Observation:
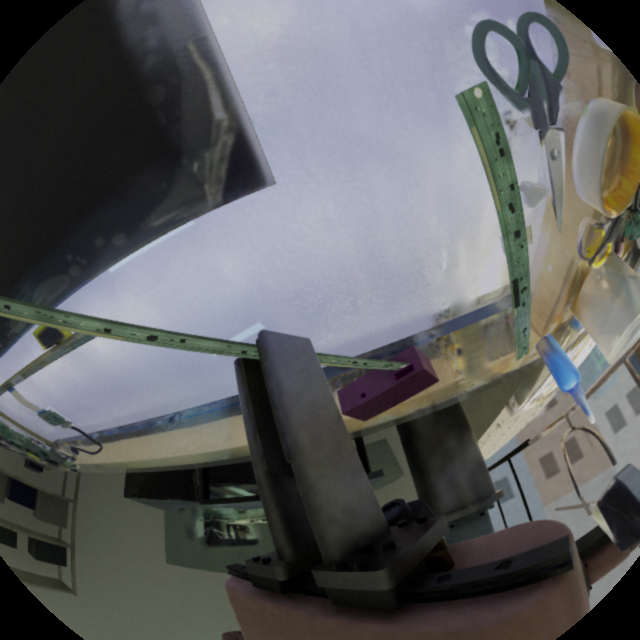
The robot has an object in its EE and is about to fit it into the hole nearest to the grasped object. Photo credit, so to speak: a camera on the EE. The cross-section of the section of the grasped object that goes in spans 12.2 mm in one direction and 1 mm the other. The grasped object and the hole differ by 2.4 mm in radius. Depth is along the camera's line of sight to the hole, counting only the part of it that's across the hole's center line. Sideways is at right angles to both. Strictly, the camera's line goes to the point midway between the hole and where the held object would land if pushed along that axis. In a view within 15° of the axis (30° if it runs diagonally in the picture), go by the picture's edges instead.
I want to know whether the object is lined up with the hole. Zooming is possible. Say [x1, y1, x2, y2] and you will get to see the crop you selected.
[360, 310, 460, 410]
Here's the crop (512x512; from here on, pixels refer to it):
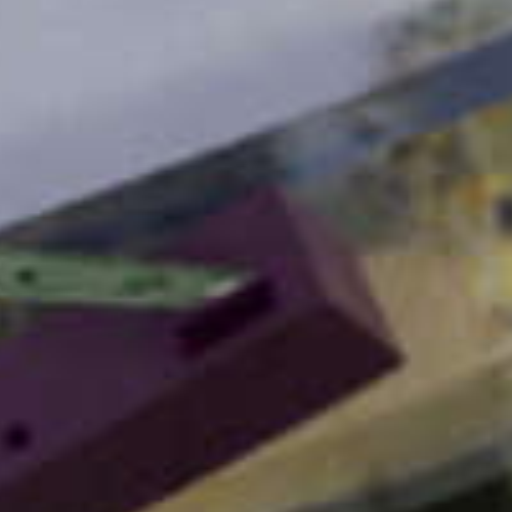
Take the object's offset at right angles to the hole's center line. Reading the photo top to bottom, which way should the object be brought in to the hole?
Toward the bottom
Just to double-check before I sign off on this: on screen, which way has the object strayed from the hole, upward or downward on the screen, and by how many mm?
Upward, 3.2 mm
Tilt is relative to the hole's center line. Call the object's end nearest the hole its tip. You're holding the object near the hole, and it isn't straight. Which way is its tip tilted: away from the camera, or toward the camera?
away
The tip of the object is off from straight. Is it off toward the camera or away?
away
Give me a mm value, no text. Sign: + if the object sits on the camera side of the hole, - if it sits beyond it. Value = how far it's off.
-1.7
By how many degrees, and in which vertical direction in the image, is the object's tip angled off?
14° up
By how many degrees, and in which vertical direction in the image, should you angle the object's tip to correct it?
14° down
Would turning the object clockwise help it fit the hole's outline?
No.
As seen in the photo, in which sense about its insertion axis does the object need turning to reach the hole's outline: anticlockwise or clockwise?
anticlockwise
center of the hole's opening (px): (225, 318)
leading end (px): (222, 290)
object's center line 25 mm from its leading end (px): (135, 283)
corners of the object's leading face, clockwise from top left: (188, 302), (256, 271), (258, 278), (190, 308)
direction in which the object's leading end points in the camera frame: [0.71, 0.17, 0.68]
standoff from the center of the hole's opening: 2.5 mm
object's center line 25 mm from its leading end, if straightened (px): (142, 232)
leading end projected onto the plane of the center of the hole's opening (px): (230, 295)
